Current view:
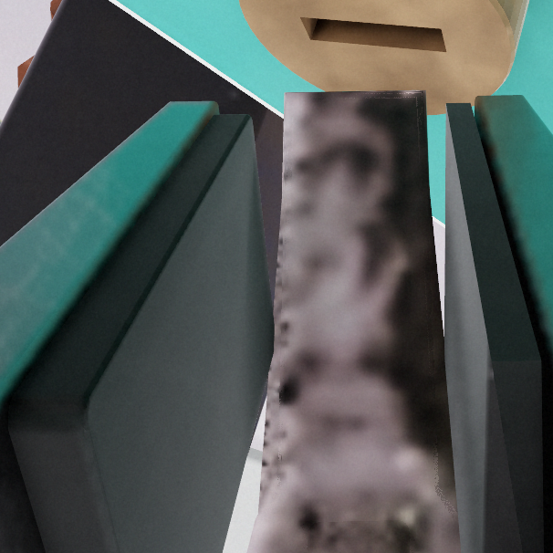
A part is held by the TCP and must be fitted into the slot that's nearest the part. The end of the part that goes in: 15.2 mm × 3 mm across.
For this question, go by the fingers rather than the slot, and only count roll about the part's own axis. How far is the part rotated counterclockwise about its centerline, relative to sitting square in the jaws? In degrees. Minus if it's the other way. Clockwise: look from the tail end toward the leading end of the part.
-1.0
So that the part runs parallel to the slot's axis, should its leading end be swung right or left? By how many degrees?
Right, 16.6°
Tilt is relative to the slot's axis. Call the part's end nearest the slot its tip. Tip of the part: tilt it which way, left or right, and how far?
16.6° to the right
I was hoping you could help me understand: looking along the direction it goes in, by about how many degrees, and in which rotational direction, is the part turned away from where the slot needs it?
12.8° clockwise
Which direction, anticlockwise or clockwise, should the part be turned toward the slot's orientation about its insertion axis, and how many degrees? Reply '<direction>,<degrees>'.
anticlockwise,12.8
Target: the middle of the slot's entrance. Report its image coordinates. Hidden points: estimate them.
[372, 34]
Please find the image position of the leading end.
[355, 96]
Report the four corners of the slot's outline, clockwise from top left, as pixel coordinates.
[299, 17], [441, 28], [446, 52], [310, 39]
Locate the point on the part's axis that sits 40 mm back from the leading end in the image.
[358, 492]
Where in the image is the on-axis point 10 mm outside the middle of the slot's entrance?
[347, 112]
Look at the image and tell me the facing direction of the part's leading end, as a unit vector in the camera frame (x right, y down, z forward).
[-0.02, -0.96, 0.27]
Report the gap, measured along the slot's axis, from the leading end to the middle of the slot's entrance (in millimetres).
8 mm
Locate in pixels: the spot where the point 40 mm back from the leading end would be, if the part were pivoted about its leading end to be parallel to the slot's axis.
[231, 474]
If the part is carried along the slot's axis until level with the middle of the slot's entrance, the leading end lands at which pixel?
[376, 33]
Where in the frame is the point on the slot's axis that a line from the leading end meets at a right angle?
[352, 97]
